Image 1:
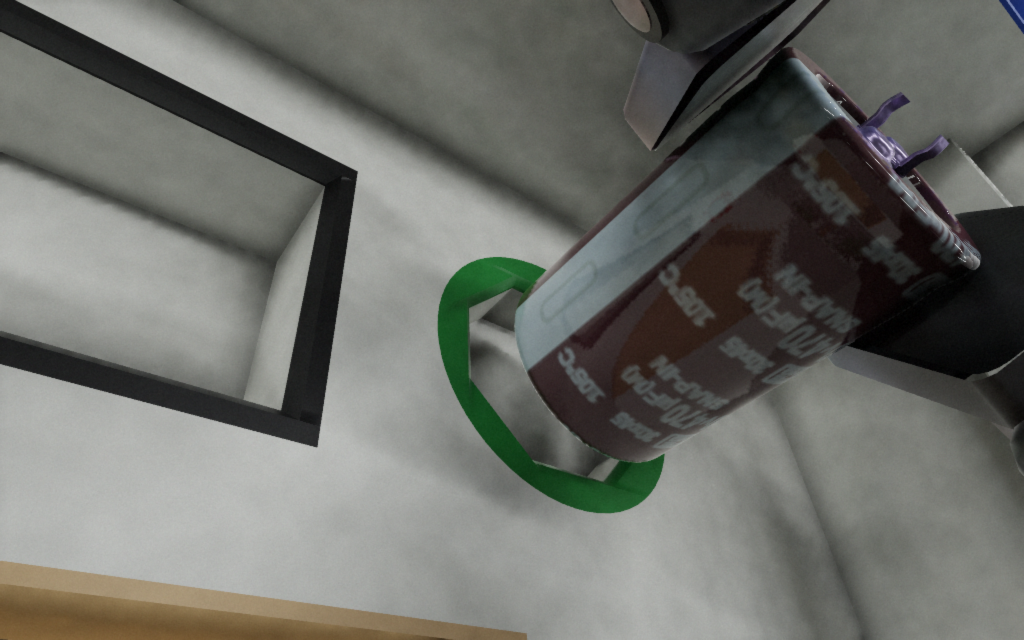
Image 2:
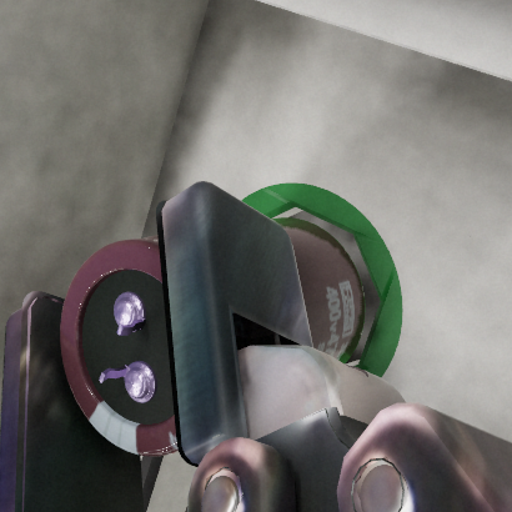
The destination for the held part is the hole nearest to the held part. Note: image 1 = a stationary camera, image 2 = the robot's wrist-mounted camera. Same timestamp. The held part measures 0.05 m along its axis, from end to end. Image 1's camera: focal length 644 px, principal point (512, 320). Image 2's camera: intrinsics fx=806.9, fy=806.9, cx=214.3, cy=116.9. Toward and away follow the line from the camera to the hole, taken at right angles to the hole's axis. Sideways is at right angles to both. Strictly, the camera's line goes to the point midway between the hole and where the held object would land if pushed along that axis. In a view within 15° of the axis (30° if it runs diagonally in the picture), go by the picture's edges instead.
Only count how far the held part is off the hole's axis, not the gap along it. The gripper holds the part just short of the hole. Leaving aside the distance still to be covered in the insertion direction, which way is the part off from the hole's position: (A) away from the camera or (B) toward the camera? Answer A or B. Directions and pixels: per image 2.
B

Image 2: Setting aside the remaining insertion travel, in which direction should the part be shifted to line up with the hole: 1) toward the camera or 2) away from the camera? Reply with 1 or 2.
2

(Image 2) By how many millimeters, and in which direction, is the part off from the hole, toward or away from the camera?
2.6 mm toward the camera
